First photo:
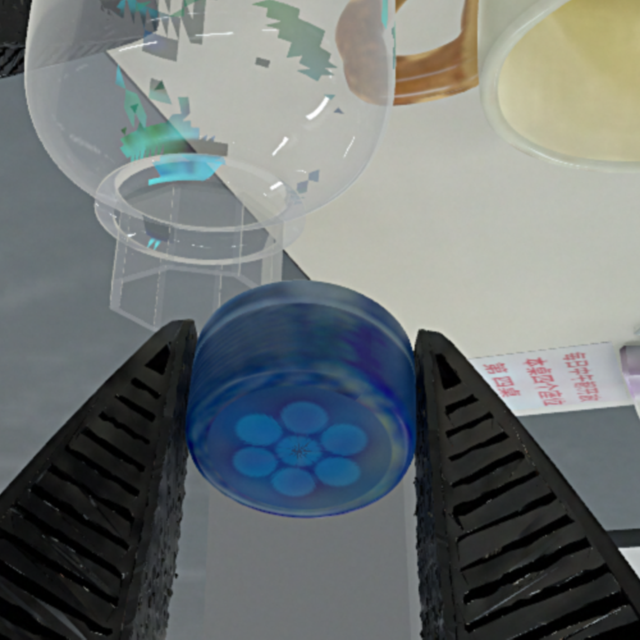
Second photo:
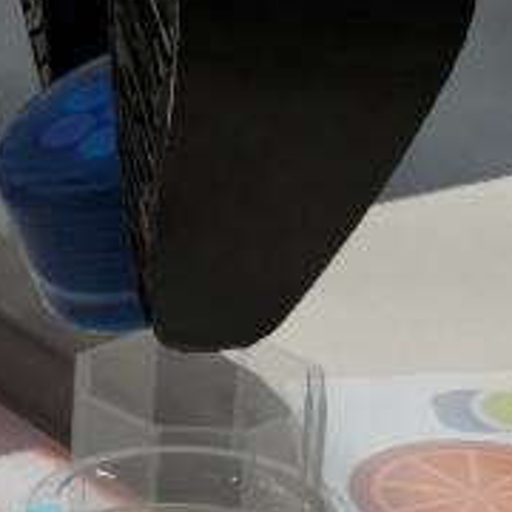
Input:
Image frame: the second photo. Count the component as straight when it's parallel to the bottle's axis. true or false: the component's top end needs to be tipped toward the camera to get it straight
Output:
false

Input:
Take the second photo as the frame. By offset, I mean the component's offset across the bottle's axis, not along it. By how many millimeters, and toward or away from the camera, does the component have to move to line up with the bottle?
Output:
16 mm toward the camera.

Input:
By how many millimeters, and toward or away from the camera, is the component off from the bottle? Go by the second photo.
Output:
16 mm away from the camera.

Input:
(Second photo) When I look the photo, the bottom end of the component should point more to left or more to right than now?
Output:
left

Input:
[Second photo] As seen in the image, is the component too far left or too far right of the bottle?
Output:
Too far left

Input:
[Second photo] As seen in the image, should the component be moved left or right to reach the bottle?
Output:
Right
